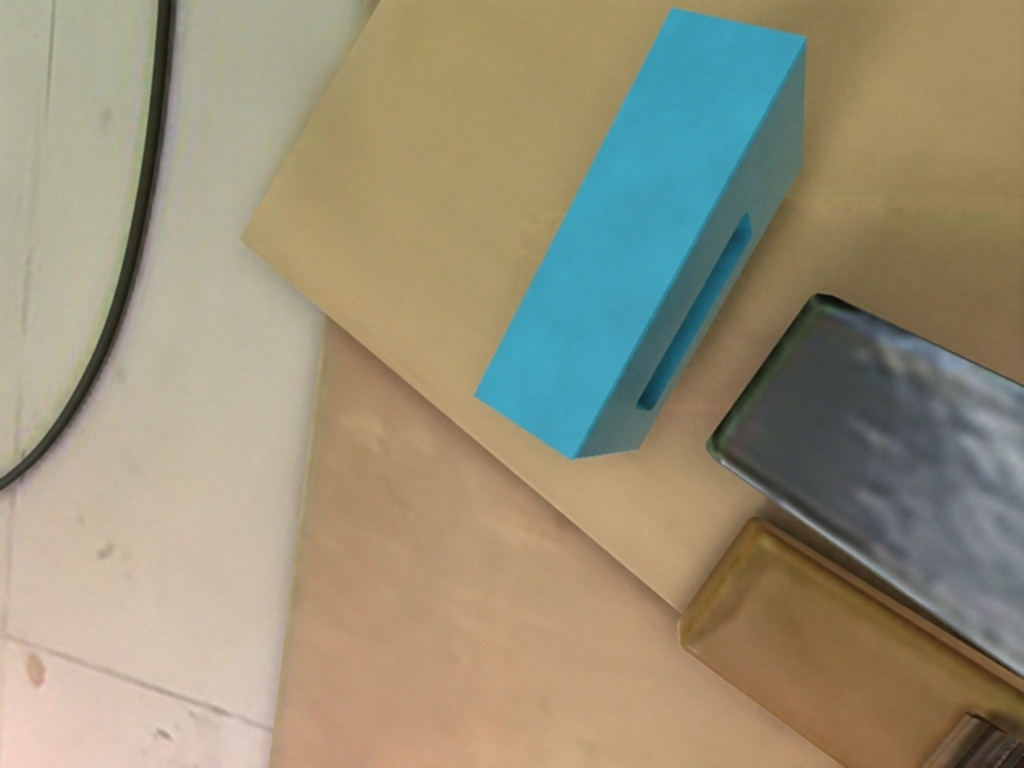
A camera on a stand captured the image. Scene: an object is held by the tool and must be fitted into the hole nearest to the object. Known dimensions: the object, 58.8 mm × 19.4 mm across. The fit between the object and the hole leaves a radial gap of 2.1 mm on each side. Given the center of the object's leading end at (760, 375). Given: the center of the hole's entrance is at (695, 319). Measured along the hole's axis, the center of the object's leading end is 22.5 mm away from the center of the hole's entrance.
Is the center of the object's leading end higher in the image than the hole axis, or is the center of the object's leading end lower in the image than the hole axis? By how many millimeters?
Lower, 6.5 mm
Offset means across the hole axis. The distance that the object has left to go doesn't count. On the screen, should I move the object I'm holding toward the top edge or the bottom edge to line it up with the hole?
top
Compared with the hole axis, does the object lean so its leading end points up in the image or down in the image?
Up
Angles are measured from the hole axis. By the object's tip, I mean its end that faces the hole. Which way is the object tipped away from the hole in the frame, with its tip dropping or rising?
rising
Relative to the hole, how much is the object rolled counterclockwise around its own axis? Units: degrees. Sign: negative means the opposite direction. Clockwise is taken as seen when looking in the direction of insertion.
1
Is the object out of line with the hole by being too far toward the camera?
No
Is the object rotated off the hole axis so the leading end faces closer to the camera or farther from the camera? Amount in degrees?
Farther, 7°
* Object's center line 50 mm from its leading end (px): (928, 473)
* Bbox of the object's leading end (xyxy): [701, 289, 818, 448]
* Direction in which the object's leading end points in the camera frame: [-0.67, -0.54, 0.51]
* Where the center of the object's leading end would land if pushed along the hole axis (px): (695, 343)
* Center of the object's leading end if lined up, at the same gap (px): (766, 353)
